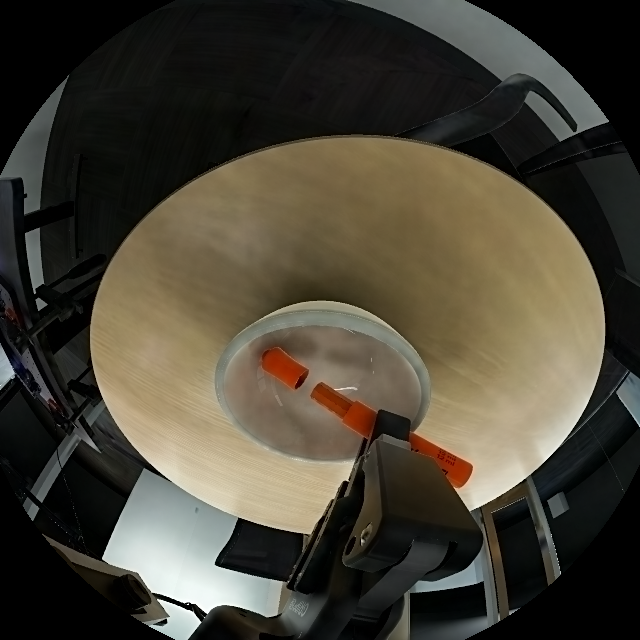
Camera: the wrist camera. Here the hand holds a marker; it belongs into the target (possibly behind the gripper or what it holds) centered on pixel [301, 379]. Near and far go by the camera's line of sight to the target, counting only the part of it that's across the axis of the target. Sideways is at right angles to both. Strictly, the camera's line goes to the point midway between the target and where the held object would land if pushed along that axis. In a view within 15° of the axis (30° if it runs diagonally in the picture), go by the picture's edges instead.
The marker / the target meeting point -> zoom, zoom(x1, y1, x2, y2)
zoom(270, 330, 370, 430)
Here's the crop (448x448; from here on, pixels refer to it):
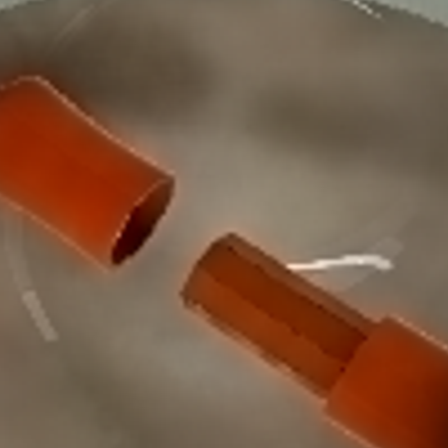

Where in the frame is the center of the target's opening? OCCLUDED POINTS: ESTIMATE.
(141,223)

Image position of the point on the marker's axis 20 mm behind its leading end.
(317,340)

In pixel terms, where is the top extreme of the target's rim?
(169,182)

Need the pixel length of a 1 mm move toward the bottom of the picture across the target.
6.6

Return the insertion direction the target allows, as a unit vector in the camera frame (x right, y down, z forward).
[-0.82, -0.47, 0.32]

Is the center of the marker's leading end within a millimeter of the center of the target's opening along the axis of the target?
No

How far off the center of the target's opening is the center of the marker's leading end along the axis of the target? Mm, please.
12 mm

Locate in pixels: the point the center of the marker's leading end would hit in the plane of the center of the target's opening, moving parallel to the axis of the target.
(146,227)

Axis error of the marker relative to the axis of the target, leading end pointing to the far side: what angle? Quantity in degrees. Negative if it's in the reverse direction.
7

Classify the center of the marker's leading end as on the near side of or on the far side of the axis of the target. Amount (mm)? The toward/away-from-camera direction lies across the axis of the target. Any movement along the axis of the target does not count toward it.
Hard to tell from this view: probably between 2 mm to the near side and 9 mm to the far side. I'd look again from closer, or from another side.

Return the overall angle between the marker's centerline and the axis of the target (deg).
7
